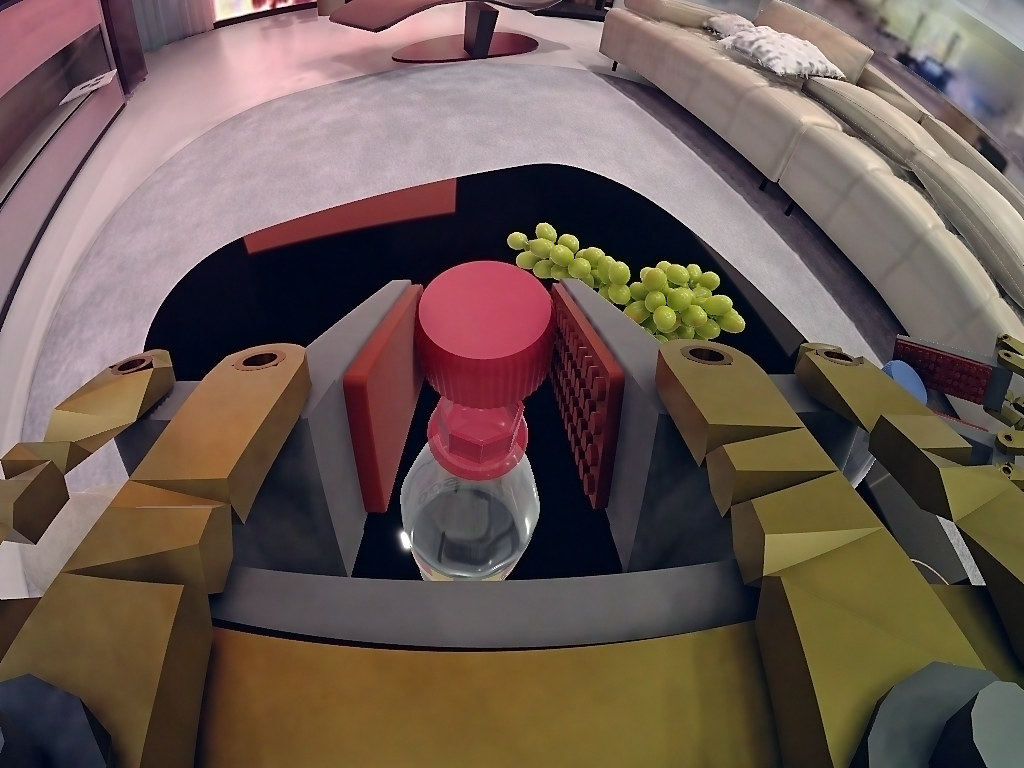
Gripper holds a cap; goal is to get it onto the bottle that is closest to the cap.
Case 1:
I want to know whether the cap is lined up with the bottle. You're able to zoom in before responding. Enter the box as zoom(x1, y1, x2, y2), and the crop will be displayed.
zoom(360, 250, 590, 480)
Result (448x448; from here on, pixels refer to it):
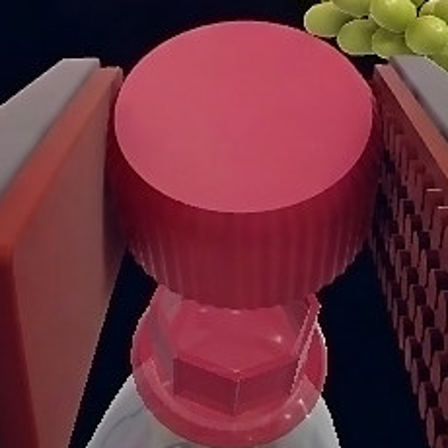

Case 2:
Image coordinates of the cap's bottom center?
(245, 198)

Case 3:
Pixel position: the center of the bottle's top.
(235, 304)

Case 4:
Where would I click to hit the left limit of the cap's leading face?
(119, 190)

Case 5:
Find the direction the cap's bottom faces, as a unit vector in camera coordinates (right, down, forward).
[-0.03, 0.54, 0.84]

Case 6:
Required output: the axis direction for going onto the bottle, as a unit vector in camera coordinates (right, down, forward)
[-0.12, 0.55, 0.83]

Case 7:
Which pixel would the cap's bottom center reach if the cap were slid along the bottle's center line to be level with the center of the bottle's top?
(231, 320)

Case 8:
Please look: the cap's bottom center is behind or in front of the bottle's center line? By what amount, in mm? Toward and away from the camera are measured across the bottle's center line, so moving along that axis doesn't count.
in front, 3 mm

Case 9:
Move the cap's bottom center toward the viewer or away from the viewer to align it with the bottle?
away
